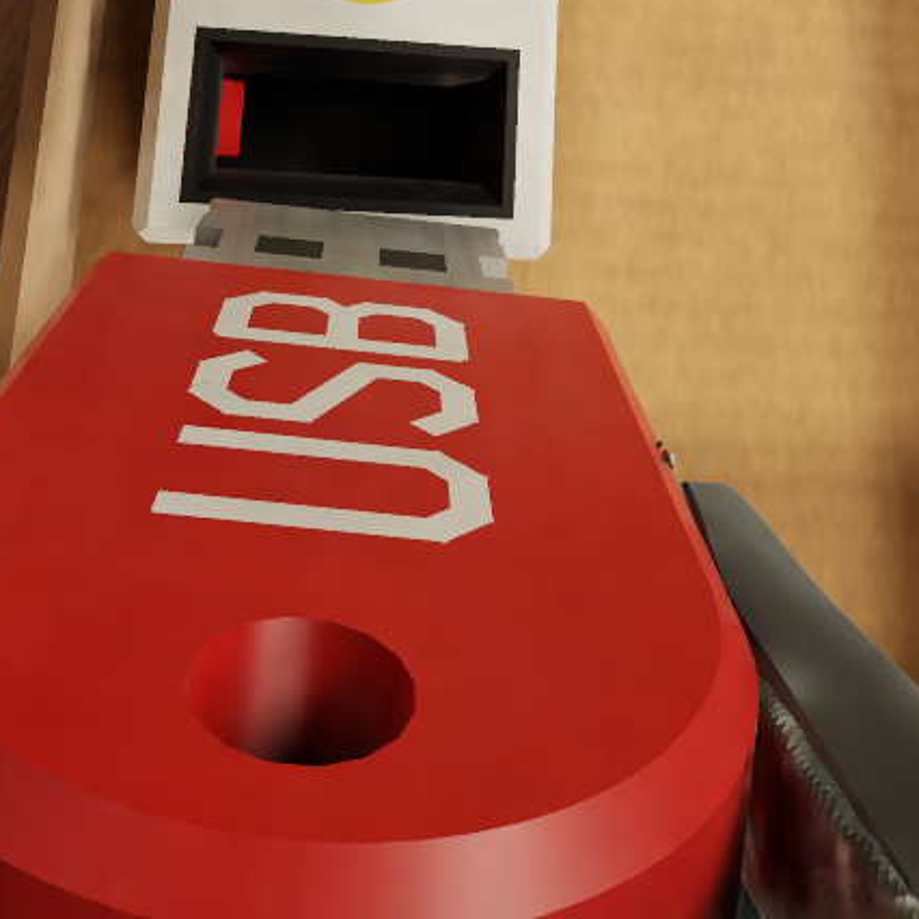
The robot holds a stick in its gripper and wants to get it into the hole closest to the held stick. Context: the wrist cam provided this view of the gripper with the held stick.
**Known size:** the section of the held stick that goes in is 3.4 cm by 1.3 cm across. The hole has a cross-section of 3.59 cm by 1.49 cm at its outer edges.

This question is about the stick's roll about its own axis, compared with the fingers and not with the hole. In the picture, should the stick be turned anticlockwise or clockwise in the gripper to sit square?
anticlockwise
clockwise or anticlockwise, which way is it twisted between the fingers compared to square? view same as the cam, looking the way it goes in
clockwise
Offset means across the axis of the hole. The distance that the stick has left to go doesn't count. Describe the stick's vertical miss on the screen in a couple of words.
Too far down
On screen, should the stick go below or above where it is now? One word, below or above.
above
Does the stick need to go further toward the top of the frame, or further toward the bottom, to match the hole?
Further toward the top
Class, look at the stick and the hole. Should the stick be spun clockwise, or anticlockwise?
anticlockwise
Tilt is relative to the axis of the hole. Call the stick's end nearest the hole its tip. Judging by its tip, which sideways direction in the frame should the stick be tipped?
Left
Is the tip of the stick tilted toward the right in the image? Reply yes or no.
yes
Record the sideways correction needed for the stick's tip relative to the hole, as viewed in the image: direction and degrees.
Left, 8°
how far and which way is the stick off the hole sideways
1.6 mm left
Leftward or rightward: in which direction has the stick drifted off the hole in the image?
Leftward
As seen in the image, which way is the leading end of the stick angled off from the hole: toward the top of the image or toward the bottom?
top
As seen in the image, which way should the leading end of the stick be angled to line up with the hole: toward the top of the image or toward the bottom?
bottom
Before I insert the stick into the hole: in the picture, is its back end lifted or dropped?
Dropped
